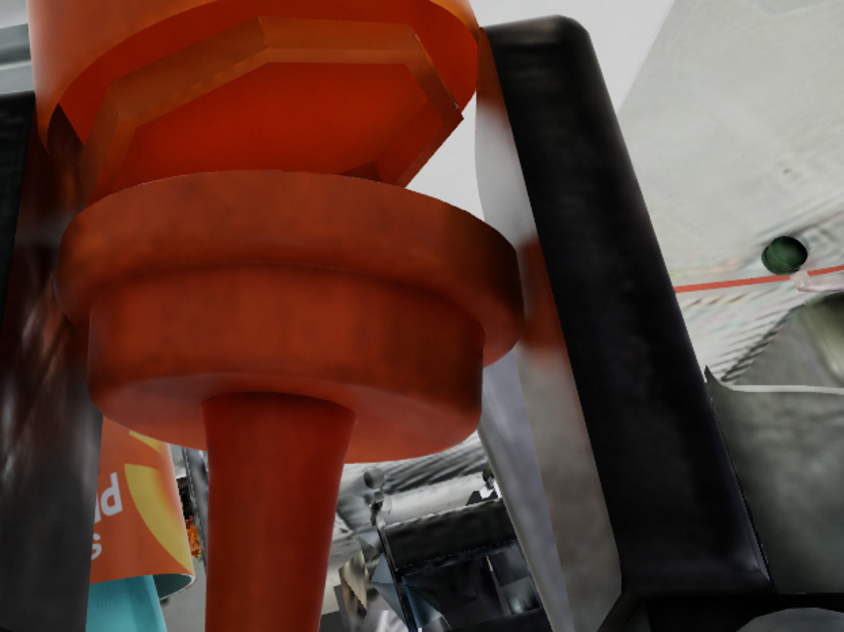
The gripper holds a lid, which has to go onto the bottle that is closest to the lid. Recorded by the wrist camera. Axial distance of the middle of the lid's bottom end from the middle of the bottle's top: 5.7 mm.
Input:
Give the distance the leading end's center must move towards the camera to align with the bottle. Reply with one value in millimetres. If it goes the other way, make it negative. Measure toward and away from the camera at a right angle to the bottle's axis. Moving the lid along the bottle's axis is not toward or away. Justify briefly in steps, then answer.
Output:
Leading end at (283, 267), bottle at (273, 166)
Gap along the axis ≈ 5.7 mm
Pushed straight on, it lands at (265, 204)
Its miss has a component of 34.8 px further from the camera
Scale that way ≈ 5.95 px/mm
Offset = 34.8 / 5.95 = 5.8 mm
So: 5.8
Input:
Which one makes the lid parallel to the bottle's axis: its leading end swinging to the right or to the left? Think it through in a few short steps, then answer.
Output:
Leading end at (283, 267)
20 mm back along its center line: (281, 544)
If it were straight, that would be at (363, 536)
The difference has a component of 81.4 px to the left
At about 14.95 px/mm, that's 81.4 / 14.95 = 5.4 mm
Its rear end leans asin(5.4 / 20) = 16° that way, so its leading end points to the right
So: left
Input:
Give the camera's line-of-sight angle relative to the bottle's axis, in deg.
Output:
61
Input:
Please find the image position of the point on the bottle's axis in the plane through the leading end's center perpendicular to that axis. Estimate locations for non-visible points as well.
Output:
(293, 231)
